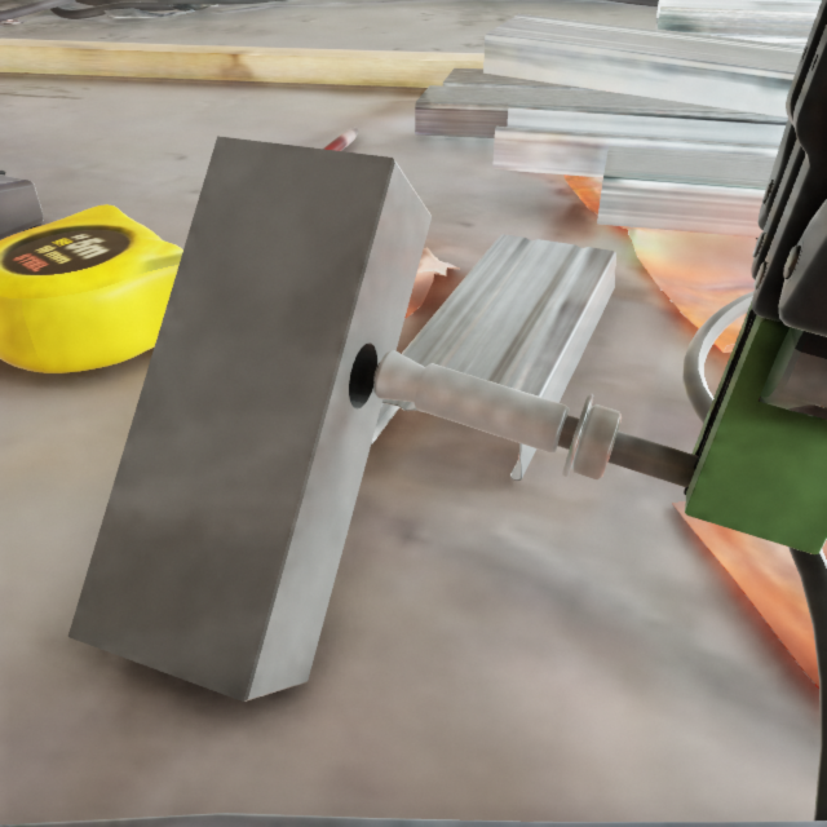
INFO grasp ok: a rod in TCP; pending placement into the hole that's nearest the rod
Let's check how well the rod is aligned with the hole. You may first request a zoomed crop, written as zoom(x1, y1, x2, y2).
zoom(260, 210, 550, 500)
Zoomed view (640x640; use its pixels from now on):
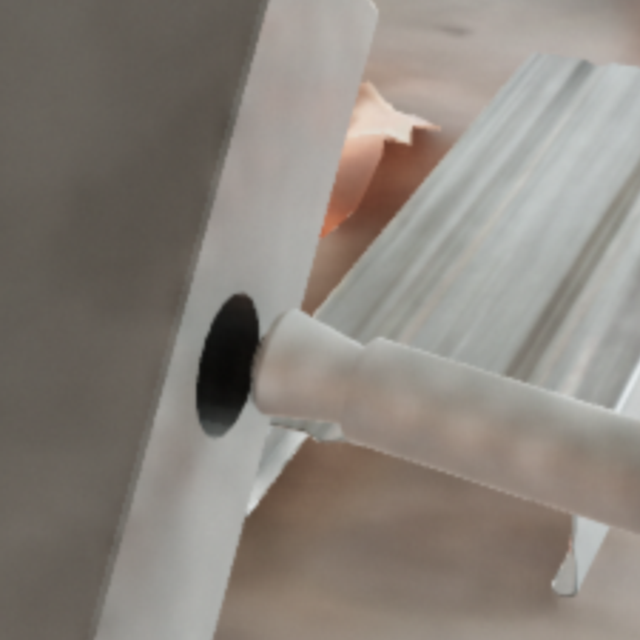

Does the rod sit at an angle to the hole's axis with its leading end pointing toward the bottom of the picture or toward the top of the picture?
Up

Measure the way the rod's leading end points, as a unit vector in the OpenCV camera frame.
[-0.93, -0.30, 0.21]

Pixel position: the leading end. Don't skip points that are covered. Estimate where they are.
(260, 355)

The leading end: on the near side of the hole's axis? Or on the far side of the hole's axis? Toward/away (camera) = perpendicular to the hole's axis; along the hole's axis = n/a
Near side

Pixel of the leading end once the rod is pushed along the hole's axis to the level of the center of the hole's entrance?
(220, 347)

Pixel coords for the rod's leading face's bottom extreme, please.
(244, 406)

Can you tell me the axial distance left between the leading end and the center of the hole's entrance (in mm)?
3.9

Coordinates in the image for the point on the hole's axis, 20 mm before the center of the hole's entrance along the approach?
(432, 409)

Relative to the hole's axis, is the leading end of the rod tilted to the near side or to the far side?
Near side

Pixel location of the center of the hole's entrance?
(228, 365)

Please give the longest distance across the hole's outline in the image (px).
148

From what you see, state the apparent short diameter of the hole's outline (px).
56
